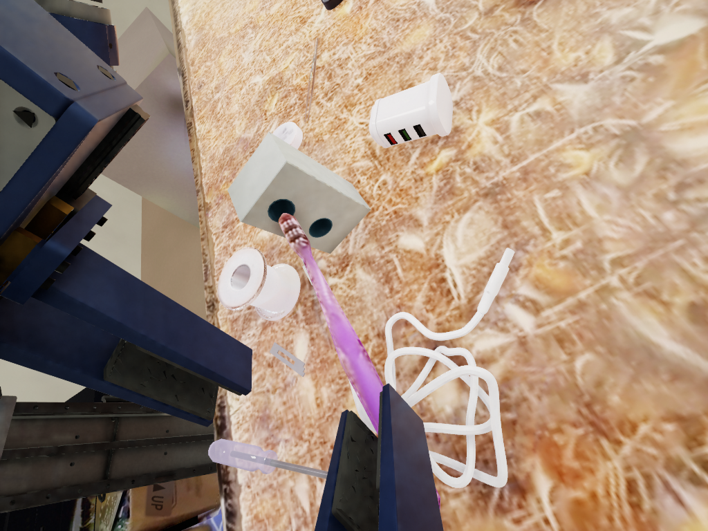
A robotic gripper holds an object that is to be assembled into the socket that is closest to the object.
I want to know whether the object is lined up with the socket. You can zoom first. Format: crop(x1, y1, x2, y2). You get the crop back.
crop(240, 200, 350, 310)
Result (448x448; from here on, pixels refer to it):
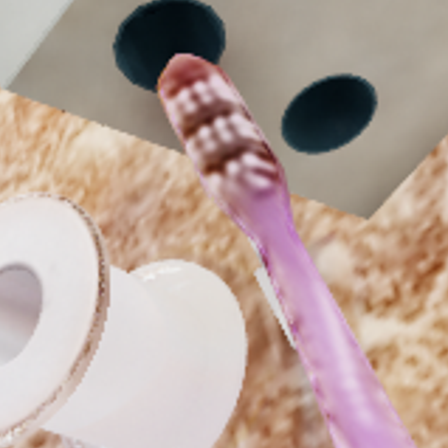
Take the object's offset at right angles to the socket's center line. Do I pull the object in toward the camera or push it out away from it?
Pull it in toward the camera, 2.7 mm.
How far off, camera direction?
2.7 mm too far from the camera.
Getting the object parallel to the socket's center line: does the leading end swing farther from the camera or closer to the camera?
farther
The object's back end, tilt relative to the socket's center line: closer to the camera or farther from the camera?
farther
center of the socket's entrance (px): (169, 46)
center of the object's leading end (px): (184, 67)
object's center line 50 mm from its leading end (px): (300, 299)
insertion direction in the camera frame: [-0.44, -0.71, 0.56]
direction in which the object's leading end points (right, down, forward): [-0.44, -0.77, 0.47]
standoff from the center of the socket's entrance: 3.1 mm
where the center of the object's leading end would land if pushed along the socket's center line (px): (178, 55)
